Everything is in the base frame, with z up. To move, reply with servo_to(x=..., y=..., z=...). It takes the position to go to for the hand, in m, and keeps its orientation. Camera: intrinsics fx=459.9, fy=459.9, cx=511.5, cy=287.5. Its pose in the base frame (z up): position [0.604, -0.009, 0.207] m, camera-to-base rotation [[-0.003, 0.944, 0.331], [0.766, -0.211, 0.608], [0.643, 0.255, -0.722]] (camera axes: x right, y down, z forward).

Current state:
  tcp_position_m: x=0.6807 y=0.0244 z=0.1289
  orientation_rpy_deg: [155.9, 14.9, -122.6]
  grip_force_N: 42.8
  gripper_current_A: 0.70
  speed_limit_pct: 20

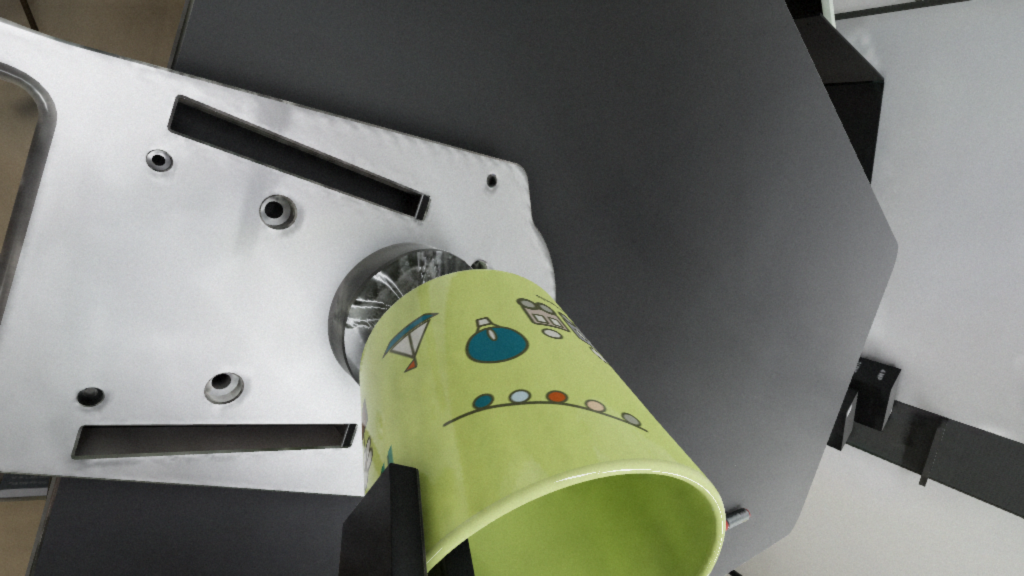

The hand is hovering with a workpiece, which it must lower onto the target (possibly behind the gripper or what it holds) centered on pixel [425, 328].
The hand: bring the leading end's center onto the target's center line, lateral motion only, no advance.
servo_to(x=0.6752, y=0.0219, z=0.1289)
